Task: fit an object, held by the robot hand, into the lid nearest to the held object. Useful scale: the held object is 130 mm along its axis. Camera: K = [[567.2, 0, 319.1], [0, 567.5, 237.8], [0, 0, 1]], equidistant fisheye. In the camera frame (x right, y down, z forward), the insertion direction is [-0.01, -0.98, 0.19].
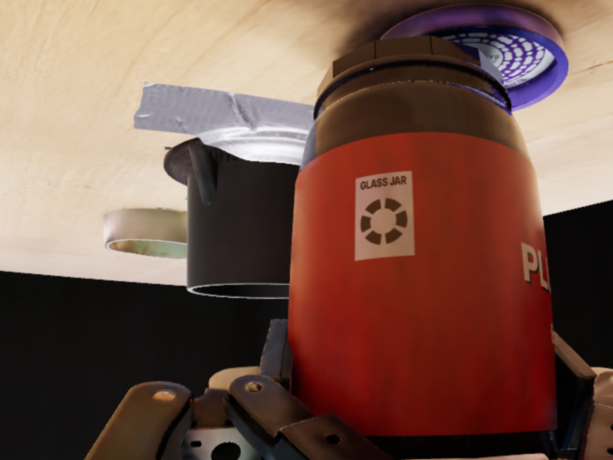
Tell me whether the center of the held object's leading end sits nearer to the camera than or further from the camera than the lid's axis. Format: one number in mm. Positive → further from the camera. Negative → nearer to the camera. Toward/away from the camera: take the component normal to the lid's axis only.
-6.2
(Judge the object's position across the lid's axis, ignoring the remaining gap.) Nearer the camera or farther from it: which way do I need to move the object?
Farther from it.
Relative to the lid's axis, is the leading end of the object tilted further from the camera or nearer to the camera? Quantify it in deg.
further, 8°
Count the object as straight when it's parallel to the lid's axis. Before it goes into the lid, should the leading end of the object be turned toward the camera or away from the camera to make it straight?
toward
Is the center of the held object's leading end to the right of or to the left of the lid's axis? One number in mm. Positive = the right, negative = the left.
-19.7
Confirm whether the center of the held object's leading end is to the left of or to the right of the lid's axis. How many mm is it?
left, 19.7 mm
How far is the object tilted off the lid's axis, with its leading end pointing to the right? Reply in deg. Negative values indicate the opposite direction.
0
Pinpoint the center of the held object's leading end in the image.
(411, 91)
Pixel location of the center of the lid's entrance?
(470, 79)
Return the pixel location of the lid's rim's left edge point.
(381, 86)
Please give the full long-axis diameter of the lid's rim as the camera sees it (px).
177 px
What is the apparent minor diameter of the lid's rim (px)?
80 px
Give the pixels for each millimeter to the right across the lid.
3.0
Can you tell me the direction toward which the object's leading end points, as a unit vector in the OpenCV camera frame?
[0.03, -0.95, 0.33]
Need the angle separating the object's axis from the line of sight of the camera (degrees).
56°
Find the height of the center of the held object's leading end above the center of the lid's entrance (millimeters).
6.0 mm
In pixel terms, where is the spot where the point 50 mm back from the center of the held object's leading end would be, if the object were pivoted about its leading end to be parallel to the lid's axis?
(419, 245)
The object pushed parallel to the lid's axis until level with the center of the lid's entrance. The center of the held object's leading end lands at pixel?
(409, 75)
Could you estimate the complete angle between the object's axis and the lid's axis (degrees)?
8°
